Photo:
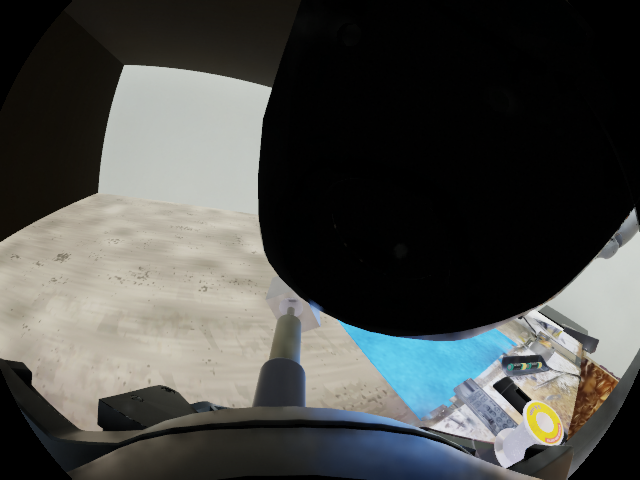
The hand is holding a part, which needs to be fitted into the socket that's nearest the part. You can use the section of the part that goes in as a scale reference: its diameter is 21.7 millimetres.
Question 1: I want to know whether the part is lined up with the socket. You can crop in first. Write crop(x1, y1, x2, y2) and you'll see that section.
crop(240, 270, 340, 370)
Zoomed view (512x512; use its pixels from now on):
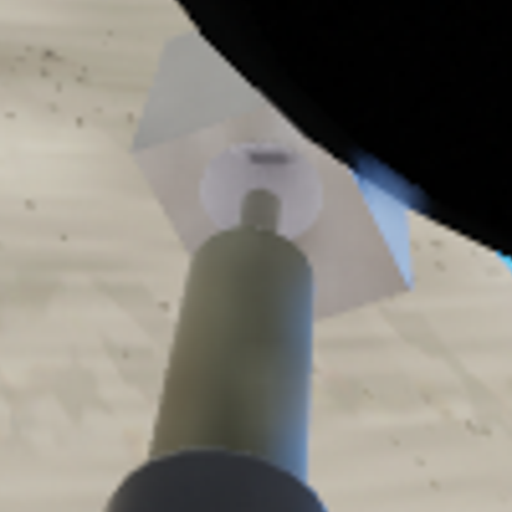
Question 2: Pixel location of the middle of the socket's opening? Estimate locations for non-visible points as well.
(261, 194)
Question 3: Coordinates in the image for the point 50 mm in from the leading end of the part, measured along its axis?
(240, 360)
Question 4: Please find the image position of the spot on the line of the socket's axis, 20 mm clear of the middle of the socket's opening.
(254, 253)
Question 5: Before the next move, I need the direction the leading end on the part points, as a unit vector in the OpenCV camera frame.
[-0.05, -0.21, 0.98]
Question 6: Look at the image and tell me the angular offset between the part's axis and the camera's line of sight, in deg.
29.5 degrees
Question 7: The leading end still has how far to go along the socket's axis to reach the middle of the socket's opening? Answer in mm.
3.7 mm
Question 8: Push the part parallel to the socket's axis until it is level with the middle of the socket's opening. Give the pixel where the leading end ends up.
(262, 195)
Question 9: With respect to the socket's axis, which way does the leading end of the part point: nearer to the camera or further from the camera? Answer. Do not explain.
Further
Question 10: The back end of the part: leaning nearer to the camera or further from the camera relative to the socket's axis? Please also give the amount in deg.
Nearer, 3.7 degrees
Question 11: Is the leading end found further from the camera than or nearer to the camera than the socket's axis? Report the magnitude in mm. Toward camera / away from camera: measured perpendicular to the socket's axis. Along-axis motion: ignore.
Further, 0.3 mm
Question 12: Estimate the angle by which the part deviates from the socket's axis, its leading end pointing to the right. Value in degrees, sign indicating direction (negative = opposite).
0.5
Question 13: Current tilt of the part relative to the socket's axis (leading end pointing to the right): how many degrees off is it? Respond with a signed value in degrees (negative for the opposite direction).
0.5
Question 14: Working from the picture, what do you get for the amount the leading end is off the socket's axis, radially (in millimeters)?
0.3 mm
